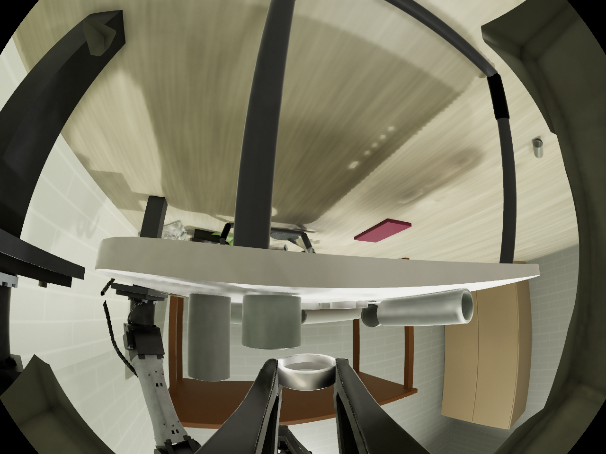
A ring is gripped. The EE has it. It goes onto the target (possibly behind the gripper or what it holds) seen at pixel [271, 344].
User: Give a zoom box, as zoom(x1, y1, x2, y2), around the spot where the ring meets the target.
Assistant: zoom(230, 254, 430, 454)
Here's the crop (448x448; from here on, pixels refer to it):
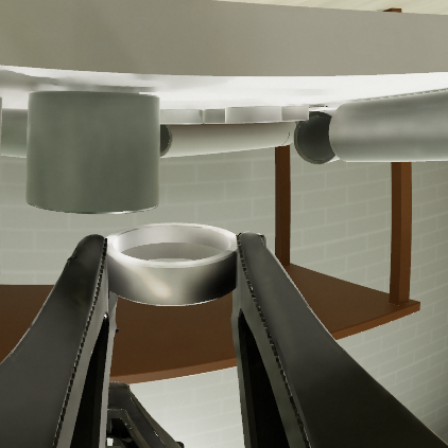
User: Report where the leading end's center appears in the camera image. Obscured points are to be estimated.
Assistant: (171, 241)
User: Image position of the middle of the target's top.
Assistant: (92, 203)
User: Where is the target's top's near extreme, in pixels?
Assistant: (87, 214)
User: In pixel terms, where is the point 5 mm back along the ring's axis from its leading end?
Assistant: (172, 265)
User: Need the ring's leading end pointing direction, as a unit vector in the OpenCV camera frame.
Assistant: [-0.01, -0.97, 0.23]
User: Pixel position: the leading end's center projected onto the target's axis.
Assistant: (92, 236)
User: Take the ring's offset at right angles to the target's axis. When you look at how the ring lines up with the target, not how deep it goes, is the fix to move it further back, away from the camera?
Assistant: Yes
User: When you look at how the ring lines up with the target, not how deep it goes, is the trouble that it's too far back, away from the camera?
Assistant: No
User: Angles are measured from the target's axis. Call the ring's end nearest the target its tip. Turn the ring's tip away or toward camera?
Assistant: away
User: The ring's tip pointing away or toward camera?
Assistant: toward
